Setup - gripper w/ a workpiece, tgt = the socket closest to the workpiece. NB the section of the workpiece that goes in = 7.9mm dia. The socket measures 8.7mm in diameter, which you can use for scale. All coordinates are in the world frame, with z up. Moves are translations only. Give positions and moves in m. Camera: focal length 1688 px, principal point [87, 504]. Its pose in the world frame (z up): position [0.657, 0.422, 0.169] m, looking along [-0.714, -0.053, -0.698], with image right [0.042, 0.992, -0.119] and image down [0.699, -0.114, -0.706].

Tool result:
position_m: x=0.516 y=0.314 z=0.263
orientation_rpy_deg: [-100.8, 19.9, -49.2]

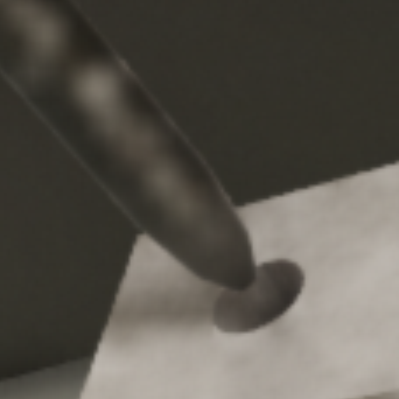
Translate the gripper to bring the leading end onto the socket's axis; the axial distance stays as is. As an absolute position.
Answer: x=0.516 y=0.314 z=0.263
